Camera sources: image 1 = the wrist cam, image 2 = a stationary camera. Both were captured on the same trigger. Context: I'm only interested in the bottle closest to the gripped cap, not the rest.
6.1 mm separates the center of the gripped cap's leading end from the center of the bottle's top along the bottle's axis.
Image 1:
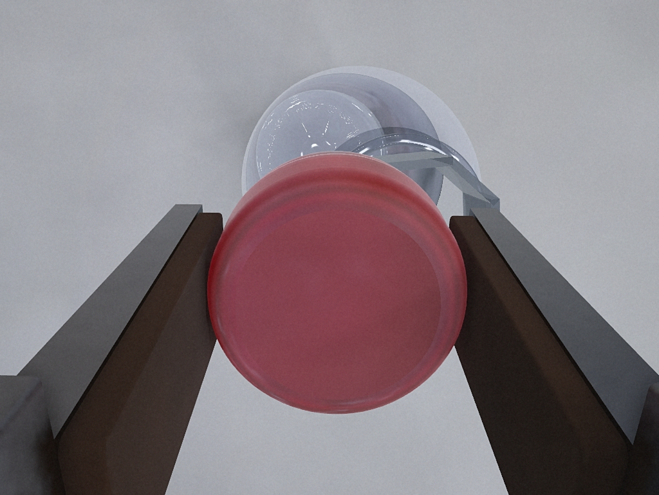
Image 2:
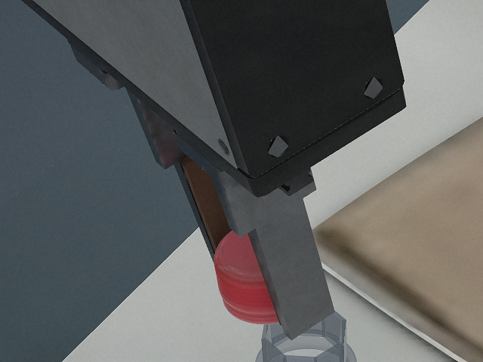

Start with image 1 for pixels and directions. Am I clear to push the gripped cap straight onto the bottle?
No. Tilt the gripped cap's back end 5 degrees right and 5 degrees up in the image, pivoting on its leading end. Move the gripped cap 14.8 mm right and 1.3 mm up in the image. Then slide it straight on.
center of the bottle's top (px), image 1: [423, 239]
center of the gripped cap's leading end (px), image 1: [335, 259]
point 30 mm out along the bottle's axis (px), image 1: [494, 297]
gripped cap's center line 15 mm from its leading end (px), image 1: [336, 299]
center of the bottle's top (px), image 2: [303, 329]
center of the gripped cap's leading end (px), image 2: [272, 290]
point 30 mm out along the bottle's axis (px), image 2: [300, 256]
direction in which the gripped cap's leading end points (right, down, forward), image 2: [0.18, 0.79, 0.58]
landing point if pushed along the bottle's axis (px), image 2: [273, 304]
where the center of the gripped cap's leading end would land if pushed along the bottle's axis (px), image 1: [330, 249]
